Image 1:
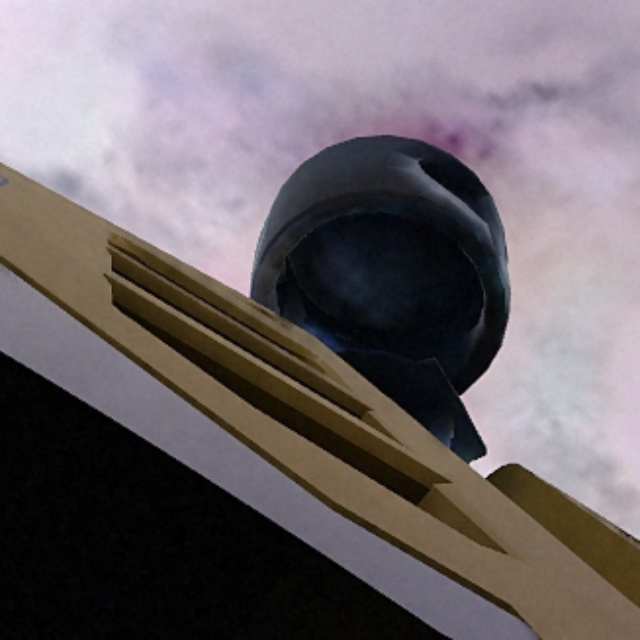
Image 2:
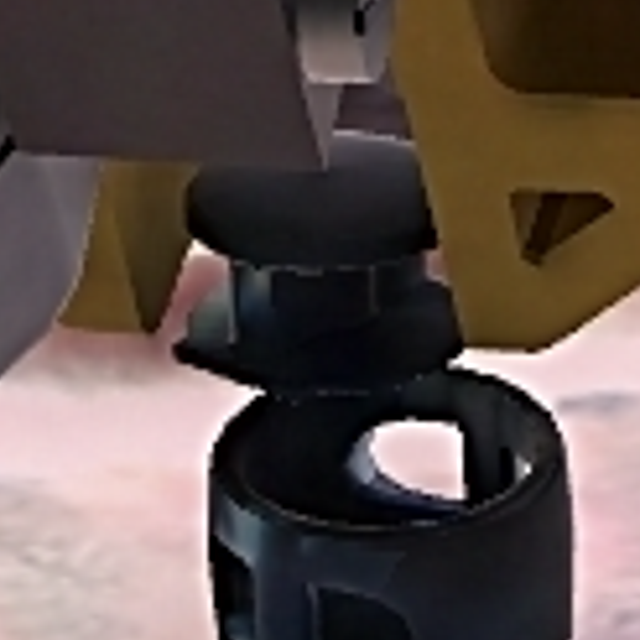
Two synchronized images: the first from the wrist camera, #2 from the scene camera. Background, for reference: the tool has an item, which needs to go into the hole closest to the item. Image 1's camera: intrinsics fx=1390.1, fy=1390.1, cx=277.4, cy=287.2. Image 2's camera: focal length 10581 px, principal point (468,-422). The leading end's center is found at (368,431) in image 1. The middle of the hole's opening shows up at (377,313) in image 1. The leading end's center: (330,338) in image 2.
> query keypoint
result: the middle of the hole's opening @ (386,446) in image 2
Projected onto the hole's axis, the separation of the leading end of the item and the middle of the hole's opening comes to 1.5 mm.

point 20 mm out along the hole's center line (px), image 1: (360,506)
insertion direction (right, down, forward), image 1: [0.11, -0.46, 0.88]
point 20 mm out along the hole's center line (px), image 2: (365,58)
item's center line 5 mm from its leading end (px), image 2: (327,237)
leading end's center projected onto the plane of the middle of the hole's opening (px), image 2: (331,366)
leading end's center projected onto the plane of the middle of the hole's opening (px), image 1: (369,418)
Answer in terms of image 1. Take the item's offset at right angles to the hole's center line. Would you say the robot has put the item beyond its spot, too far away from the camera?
Yes
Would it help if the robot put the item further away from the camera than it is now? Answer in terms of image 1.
No
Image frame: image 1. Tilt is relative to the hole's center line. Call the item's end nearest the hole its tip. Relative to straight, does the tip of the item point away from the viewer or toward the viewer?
toward
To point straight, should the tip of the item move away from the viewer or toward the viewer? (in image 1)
away
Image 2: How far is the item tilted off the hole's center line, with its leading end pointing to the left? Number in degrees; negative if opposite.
1
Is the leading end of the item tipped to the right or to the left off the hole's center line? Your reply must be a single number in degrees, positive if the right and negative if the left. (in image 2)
-1
